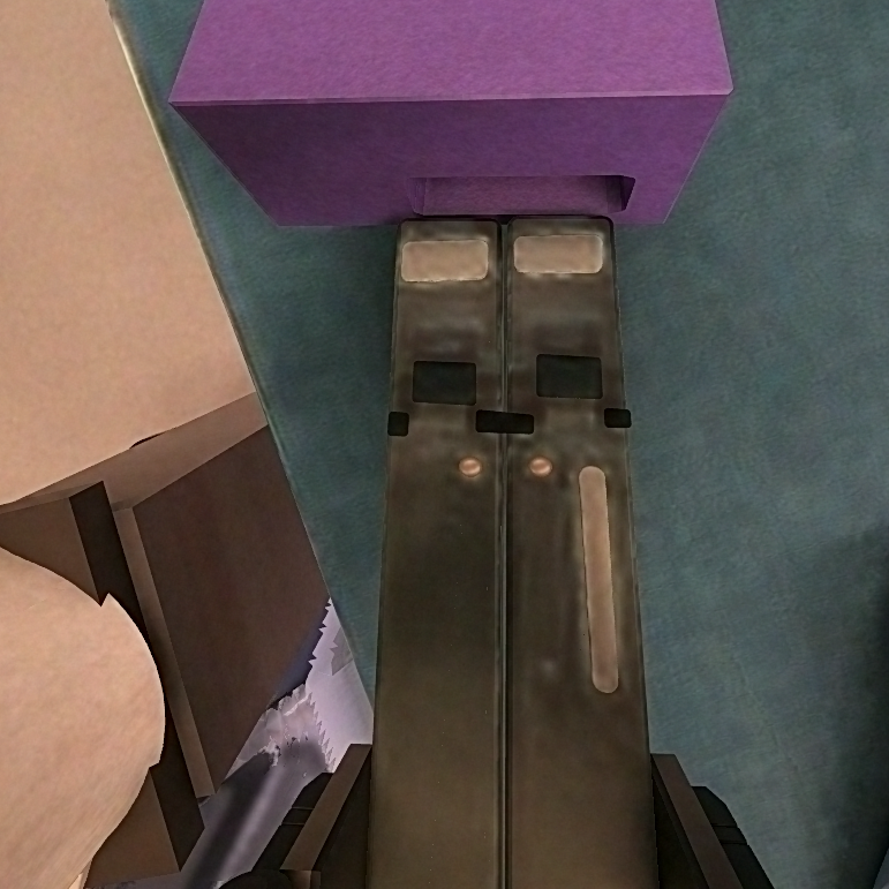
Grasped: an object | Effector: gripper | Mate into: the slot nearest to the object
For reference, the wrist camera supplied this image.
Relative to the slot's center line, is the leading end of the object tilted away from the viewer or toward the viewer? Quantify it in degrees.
Toward, 8 degrees
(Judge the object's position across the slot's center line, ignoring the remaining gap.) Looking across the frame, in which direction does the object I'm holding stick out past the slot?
To the left.
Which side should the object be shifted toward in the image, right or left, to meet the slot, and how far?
Right, 3.4 mm
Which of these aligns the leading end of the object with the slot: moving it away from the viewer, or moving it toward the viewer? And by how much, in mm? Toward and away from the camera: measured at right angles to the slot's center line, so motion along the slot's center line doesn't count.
Toward, 9.0 mm
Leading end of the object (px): (504, 225)
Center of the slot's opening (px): (517, 196)
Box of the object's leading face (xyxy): [398, 212, 612, 235]
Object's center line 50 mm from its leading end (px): (504, 409)
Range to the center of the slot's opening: 13.3 cm
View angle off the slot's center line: 56 degrees
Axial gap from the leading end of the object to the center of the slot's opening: 3.3 mm
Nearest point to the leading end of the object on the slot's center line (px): (517, 207)
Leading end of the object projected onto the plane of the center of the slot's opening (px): (505, 214)
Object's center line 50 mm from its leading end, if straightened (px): (501, 405)
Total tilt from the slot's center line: 8 degrees
